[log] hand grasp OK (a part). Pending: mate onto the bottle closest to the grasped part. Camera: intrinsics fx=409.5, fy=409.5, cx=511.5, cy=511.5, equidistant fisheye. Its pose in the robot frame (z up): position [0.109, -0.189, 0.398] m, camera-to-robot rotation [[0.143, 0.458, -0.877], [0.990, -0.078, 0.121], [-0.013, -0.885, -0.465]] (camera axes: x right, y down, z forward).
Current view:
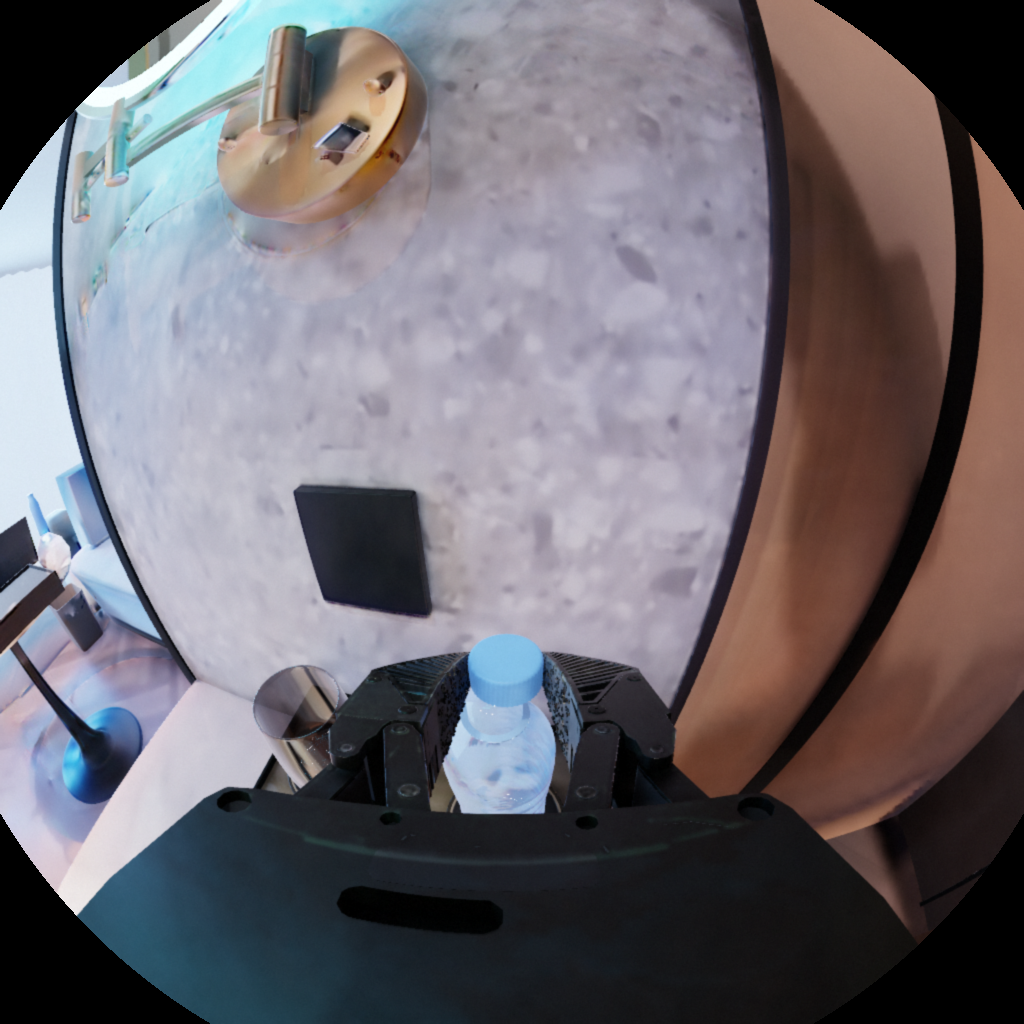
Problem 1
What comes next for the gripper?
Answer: Tilt the part's top 4 degrees towards the camera, pivoting on its leading end. Move the part 5.7 mm left. Then push it straight on.

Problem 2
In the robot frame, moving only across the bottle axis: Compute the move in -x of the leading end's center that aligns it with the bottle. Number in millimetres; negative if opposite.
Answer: +0.6

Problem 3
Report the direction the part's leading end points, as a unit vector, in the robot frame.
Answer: [0.07, 0.00, -1.00]

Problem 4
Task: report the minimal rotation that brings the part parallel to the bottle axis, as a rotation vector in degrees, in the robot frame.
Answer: [0, 4, 0]

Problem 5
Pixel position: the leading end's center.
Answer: [506, 680]

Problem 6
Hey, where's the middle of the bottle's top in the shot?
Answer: [494, 700]

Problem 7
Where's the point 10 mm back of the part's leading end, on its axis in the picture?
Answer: [505, 663]

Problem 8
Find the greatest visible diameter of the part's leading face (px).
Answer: 73

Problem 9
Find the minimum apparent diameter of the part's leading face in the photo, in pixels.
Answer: 52

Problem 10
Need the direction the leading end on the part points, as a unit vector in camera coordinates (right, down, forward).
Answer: [0.02, 0.92, 0.40]

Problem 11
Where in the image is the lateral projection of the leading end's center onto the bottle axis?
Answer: [492, 680]

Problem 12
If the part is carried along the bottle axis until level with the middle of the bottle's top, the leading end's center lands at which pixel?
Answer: [507, 699]
